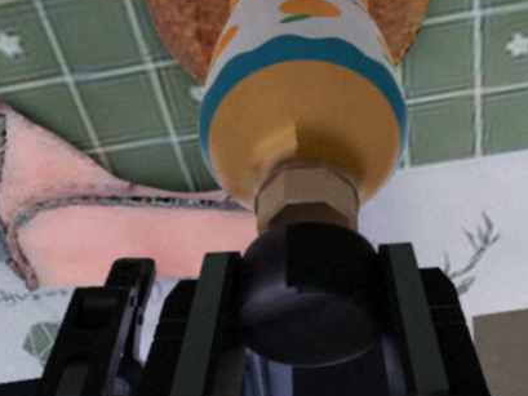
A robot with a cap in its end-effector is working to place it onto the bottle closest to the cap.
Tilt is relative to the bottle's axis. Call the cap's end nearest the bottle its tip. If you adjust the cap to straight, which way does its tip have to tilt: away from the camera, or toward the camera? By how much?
Away from the camera, 9.9 degrees
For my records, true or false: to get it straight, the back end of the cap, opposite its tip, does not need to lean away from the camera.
True
